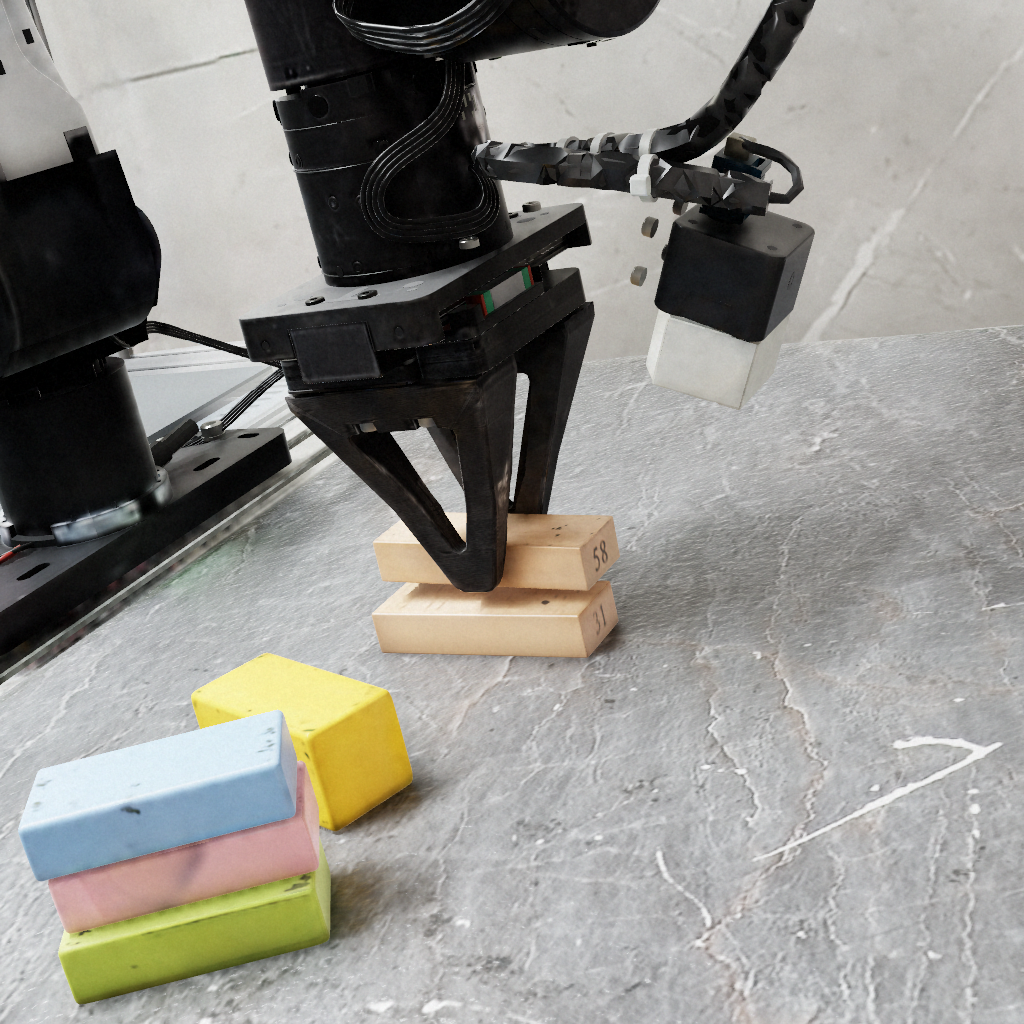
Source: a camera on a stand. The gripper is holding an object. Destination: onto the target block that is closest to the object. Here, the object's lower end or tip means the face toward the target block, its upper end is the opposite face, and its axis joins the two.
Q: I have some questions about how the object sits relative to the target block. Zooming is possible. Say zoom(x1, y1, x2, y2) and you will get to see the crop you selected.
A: zoom(290, 250, 770, 730)
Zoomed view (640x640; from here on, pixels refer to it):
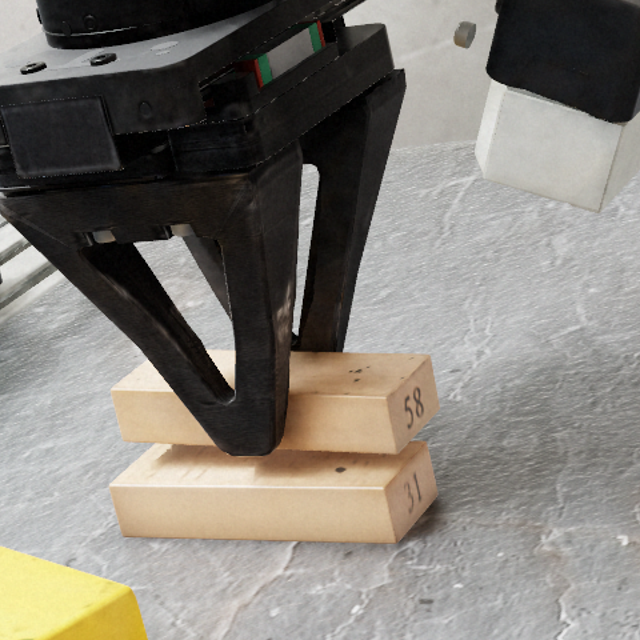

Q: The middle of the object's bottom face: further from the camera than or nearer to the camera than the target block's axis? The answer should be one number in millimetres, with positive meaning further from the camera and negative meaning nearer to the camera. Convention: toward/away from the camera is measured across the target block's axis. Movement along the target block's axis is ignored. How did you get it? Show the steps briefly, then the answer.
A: Lower end at (278, 426), target block at (264, 462)
Gap along the axis ≈ 6.3 mm
Pushed straight on, it lands at (284, 450)
Its miss has a component of 7.4 px further from the camera
Scale that way ≈ 1.61 px/mm
Offset = 7.4 / 1.61 = 4.6 mm
=> 4.6

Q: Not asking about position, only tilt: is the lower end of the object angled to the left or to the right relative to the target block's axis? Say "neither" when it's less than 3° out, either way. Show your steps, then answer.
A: Lower end at (278, 426)
10 mm back along its center line: (270, 388)
If it were straight, that would be at (269, 388)
The difference has a component of 1.2 px to the right
At about 4.22 px/mm, that's 1.2 / 4.22 = 0.3 mm
Its upper end leans asin(0.3 / 10) = 2° that way, so its lower end points to the left
=> neither

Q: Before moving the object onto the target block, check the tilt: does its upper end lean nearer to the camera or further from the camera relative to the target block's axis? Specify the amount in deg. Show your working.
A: Lower end at (278, 426)
10 mm back along its center line: (270, 388)
If it were straight, that would be at (269, 388)
The difference has a component of 0.3 px nearer to the camera
At about 1.5 px/mm, that's 0.3 / 1.5 = 0.2 mm
Its upper end leans asin(0.2 / 10) = 1° that way, so its lower end points further from the camera
=> Nearer, 1°
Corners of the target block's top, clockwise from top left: (104, 485), (156, 439), (429, 439), (385, 488)
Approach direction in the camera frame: [0.22, 0.92, 0.34]
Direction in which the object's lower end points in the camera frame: [0.19, 0.92, 0.36]
